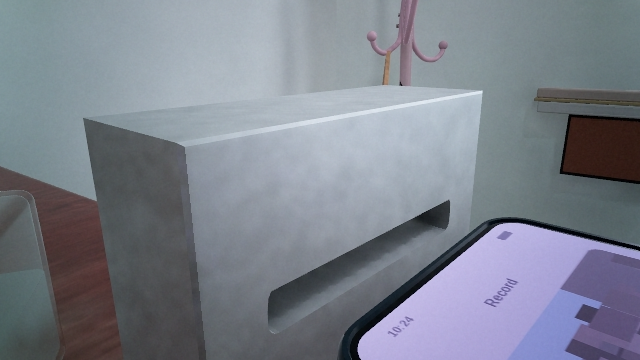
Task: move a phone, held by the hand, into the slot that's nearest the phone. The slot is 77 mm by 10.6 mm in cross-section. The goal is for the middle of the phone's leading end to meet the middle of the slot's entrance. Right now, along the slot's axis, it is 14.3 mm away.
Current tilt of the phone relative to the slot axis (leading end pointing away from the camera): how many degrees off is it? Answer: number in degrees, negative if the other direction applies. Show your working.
If it were straight, the phone would be seen about 65° from end-on
It's seen about 63° from end-on
Its tail end leans 65 - 63 = 2° toward the camera, so its leading end points away from the camera
Answer: 2
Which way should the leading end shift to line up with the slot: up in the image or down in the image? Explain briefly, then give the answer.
Leading end at (424, 278), slot at (380, 253)
Gap along the axis ≈ 14.3 mm
Pushed straight in, it lands at (376, 260)
Its miss has a component of 7.8 px down in the image
Scale that way ≈ 3.82 px/mm
Offset = 7.8 / 3.82 = 2.0 mm
Answer: Up
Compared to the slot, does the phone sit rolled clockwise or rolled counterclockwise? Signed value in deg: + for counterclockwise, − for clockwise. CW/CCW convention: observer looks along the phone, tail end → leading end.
5
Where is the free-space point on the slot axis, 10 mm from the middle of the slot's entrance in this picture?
(413, 265)
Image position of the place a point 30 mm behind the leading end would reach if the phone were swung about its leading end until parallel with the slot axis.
(561, 331)
